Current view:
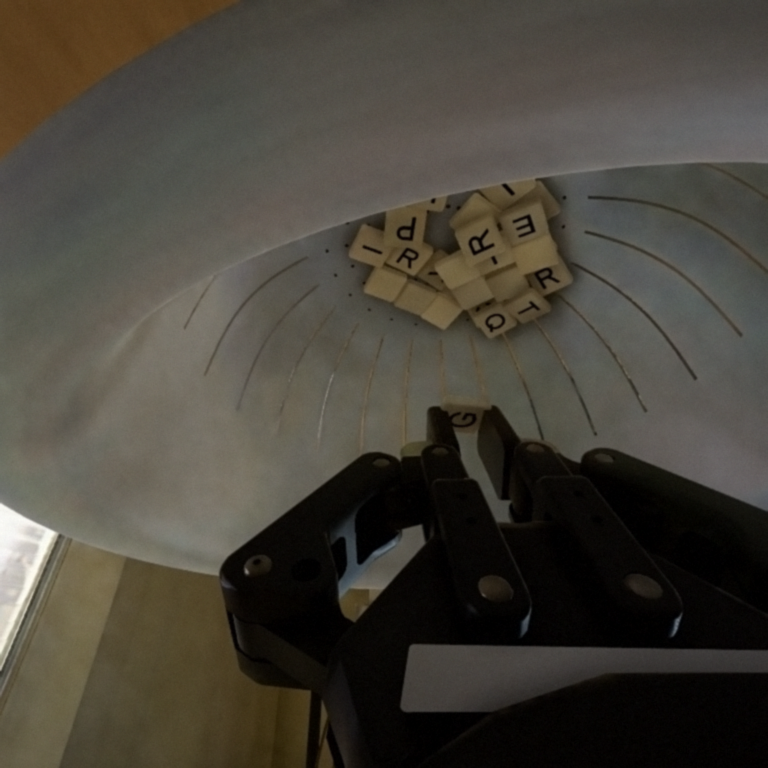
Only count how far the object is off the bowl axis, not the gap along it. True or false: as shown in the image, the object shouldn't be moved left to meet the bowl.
True
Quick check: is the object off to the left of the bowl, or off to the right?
It's off to the left.
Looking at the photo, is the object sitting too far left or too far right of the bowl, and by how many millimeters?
Too far left, 2.1 mm
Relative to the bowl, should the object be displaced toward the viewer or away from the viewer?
Toward the viewer
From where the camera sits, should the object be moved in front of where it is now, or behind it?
in front
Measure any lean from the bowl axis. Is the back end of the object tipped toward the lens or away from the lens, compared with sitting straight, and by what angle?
Toward the lens, 6°
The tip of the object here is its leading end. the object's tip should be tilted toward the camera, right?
yes
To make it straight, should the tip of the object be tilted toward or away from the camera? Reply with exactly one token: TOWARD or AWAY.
TOWARD
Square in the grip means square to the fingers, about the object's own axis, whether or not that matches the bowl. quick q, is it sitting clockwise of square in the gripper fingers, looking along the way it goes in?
yes
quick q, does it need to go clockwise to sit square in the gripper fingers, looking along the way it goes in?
no
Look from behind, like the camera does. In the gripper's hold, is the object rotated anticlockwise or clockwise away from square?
It's rotated clockwise by 12 degrees.
